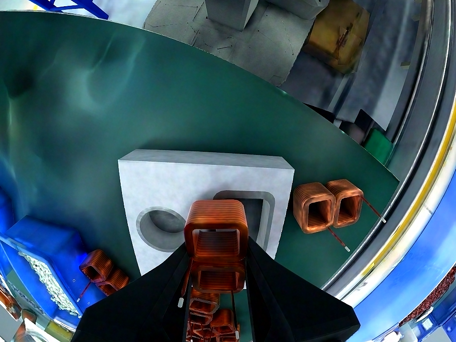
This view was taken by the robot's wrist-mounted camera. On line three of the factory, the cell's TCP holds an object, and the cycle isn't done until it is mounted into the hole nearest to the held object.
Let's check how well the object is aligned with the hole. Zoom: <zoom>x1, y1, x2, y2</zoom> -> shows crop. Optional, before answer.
<zoom>130, 132, 340, 342</zoom>
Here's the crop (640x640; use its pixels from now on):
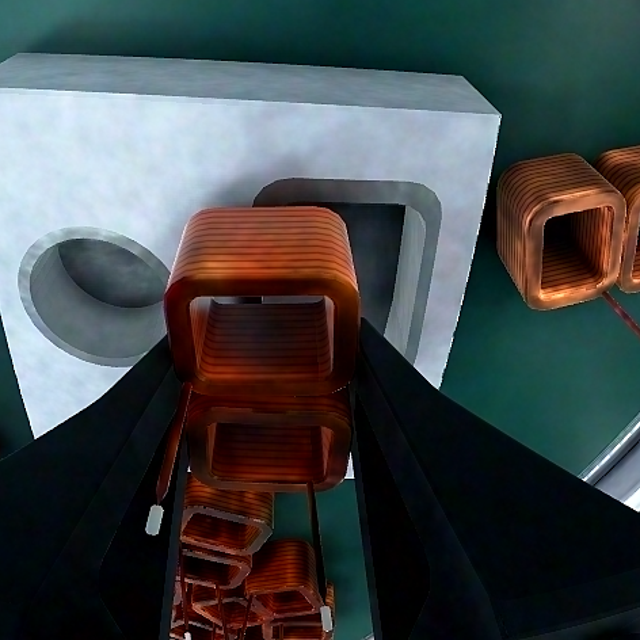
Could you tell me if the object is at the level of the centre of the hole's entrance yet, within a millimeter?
No
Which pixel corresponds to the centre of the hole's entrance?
[337, 318]
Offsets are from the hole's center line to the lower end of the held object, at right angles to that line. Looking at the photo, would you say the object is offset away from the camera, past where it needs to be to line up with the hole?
No
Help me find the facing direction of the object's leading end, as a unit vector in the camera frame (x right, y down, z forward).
[-0.02, -0.33, 0.94]
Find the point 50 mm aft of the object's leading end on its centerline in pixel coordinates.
[262, 541]
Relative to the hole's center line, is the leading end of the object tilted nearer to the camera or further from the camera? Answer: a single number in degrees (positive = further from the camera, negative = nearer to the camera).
0
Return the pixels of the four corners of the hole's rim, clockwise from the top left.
[266, 198], [433, 205], [392, 408], [257, 405]
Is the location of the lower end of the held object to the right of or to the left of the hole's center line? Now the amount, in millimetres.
Left, 13.9 mm
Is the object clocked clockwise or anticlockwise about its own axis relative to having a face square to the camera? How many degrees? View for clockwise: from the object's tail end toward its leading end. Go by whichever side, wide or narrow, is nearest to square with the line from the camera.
Anticlockwise, 3°
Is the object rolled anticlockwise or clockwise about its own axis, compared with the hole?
Anticlockwise
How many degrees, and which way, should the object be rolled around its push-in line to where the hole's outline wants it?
3° clockwise.
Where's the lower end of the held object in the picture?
[269, 323]
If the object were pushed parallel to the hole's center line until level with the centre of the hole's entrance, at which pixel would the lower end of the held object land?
[269, 306]
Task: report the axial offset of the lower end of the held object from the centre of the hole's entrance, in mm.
5.6 mm
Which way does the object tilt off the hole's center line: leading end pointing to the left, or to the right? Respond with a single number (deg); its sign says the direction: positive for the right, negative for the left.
0
